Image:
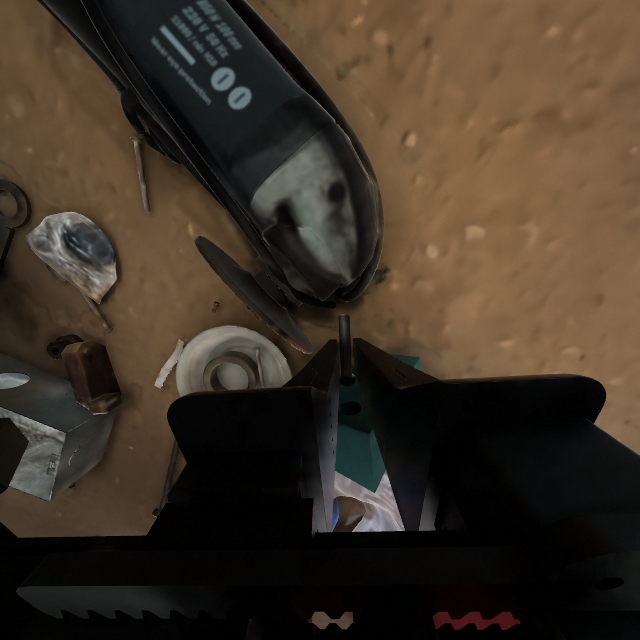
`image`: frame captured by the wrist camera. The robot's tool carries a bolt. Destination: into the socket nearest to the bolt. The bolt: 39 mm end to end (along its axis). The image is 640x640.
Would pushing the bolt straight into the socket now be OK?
Not yet. Swing the bolt's back end 4° left, pivoting on its leading end. Then push it straight in.
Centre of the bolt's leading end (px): (346, 383)
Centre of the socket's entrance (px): (349, 408)
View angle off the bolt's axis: 61°
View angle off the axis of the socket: 56°
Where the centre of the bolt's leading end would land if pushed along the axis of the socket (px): (349, 407)
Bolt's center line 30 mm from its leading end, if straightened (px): (340, 331)
